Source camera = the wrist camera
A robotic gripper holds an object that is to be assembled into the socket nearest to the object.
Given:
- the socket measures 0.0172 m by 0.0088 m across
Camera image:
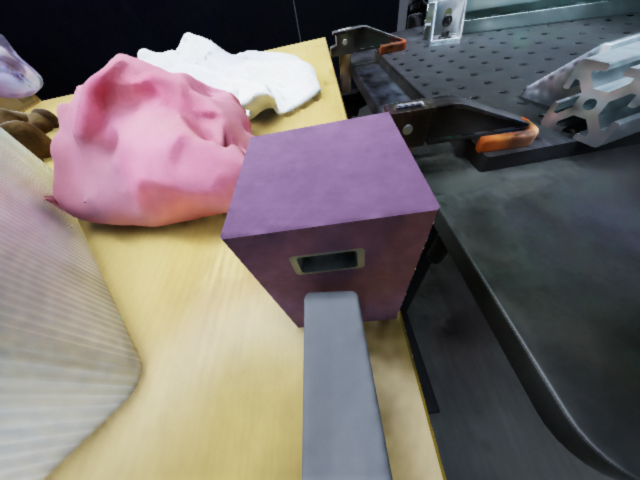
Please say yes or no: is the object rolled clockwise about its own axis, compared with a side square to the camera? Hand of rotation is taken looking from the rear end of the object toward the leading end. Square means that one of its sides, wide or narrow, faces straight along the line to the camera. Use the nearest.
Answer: No

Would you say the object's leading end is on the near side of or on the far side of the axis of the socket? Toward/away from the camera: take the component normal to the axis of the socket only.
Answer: Far side

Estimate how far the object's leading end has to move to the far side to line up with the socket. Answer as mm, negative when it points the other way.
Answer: -11.2

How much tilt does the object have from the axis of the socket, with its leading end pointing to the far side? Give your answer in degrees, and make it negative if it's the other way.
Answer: 10

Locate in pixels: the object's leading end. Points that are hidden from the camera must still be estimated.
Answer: (330,296)

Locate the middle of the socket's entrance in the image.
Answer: (328,262)

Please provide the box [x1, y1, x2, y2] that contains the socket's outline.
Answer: [295, 250, 357, 273]

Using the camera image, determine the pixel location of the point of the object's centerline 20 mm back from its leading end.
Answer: (336,366)

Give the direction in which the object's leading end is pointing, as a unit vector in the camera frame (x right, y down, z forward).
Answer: [-0.03, -0.68, 0.73]

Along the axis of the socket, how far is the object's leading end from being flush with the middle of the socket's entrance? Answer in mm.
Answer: 5.6 mm

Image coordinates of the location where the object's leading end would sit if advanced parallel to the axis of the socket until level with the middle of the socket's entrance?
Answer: (329,280)
